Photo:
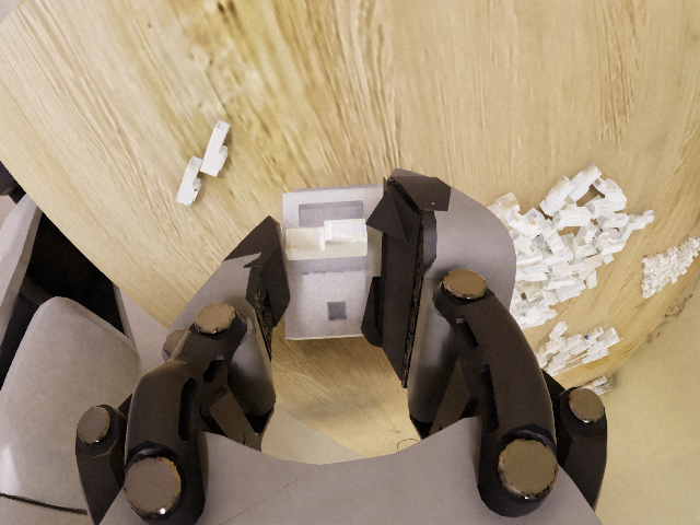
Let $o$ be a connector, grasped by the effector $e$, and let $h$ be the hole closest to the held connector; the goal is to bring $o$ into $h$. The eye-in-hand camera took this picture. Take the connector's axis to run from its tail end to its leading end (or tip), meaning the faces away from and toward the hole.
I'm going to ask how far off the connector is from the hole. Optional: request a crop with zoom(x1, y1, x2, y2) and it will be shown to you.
zoom(260, 170, 420, 330)
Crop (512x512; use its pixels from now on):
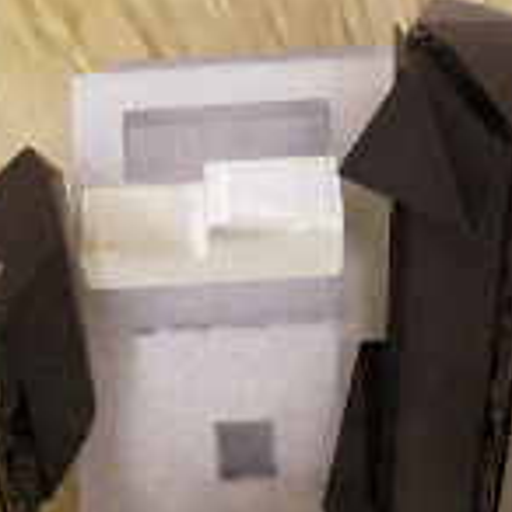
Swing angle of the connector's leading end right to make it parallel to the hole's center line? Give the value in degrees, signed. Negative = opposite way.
-1
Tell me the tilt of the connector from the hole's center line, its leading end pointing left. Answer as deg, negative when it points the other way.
-1
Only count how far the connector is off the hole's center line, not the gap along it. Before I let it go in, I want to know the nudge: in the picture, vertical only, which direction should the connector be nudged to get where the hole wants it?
Up
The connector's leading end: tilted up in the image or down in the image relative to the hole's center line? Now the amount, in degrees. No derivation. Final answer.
down, 17 degrees
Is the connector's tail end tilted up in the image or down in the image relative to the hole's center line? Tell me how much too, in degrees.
up, 17 degrees
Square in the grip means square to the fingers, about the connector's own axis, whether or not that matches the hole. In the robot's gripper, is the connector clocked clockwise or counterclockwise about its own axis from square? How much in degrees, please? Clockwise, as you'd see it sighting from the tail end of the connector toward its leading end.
0 degrees
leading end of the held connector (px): (213, 248)
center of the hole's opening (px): (235, 288)
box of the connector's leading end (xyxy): [89, 206, 341, 291]
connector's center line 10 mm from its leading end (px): (207, 191)
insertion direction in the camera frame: [-0.01, 0.24, 0.97]
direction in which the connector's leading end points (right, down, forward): [0.01, 0.51, 0.86]
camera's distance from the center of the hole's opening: 13.7 cm
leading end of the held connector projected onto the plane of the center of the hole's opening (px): (223, 297)
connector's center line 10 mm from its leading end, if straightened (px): (208, 218)
